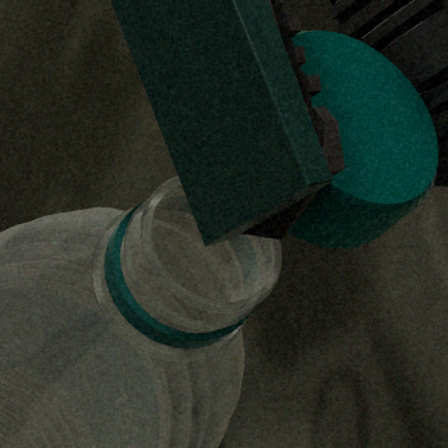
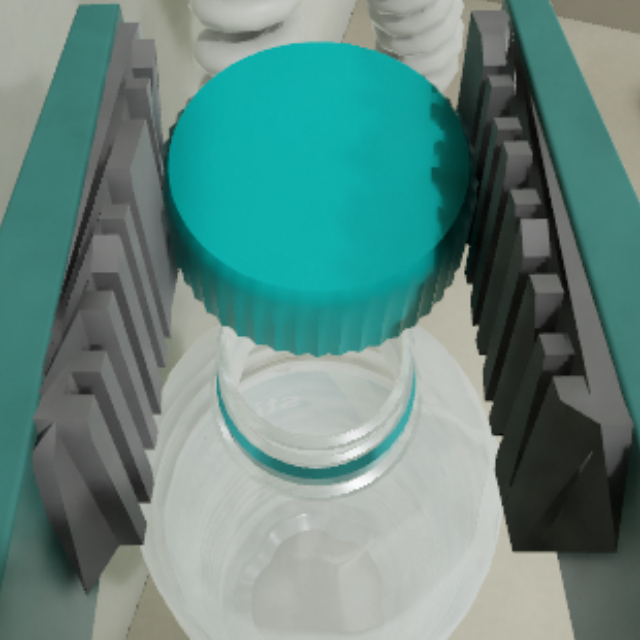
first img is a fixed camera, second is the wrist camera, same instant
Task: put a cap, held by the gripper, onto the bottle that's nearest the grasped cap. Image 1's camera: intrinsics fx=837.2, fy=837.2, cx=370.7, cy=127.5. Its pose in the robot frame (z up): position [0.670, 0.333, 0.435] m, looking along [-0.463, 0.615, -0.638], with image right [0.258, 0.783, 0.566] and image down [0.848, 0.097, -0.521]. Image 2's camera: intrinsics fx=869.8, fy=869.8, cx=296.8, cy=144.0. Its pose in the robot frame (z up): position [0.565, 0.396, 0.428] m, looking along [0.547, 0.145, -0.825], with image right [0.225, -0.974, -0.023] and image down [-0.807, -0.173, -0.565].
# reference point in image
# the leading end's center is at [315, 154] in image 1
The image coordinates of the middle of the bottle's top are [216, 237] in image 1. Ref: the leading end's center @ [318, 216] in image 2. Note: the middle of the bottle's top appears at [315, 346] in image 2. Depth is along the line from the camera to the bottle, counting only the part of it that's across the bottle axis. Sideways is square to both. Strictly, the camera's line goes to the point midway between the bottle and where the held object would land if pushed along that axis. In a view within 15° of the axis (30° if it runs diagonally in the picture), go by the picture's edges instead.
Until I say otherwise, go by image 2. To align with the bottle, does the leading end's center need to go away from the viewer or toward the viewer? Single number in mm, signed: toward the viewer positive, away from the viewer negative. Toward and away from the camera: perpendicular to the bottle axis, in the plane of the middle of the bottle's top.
1.7
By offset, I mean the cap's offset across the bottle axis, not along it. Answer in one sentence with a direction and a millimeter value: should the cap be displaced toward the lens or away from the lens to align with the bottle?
It should be displaced 1.7 mm toward the lens.
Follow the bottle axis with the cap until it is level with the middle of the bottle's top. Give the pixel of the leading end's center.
[318, 334]
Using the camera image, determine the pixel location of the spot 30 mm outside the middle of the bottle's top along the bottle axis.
[313, 245]
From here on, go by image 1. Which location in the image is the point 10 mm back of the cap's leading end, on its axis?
[351, 120]
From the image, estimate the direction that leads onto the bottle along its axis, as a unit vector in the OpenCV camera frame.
[-0.57, 0.52, 0.64]
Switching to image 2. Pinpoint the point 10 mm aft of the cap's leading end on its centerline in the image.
[318, 165]
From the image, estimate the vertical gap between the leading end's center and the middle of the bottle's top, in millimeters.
33.3
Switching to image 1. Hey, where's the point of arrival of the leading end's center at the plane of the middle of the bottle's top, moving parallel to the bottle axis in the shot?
[218, 247]
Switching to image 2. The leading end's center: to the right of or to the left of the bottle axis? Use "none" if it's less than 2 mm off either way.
none
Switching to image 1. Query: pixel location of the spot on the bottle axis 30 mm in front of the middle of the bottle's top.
[302, 154]
